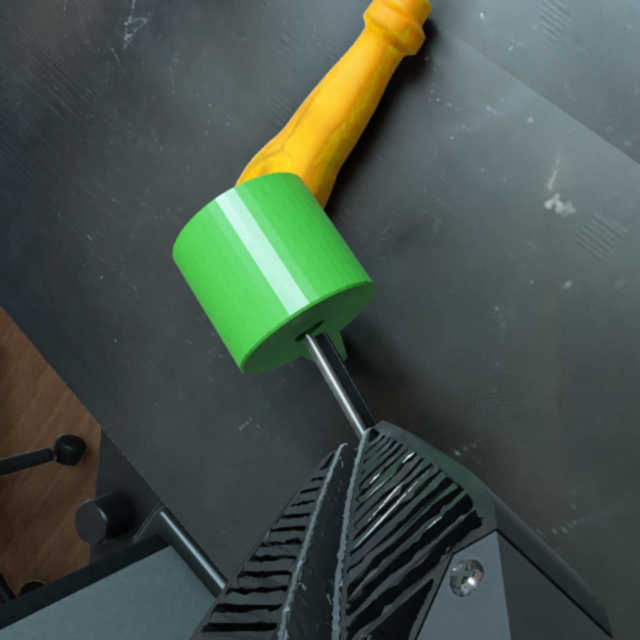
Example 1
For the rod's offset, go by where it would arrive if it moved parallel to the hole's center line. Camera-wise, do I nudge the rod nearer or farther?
farther

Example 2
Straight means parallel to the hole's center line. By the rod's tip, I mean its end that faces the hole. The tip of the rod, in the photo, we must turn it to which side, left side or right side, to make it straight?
left

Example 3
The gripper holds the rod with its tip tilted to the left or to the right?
The tip is tilted to the right.
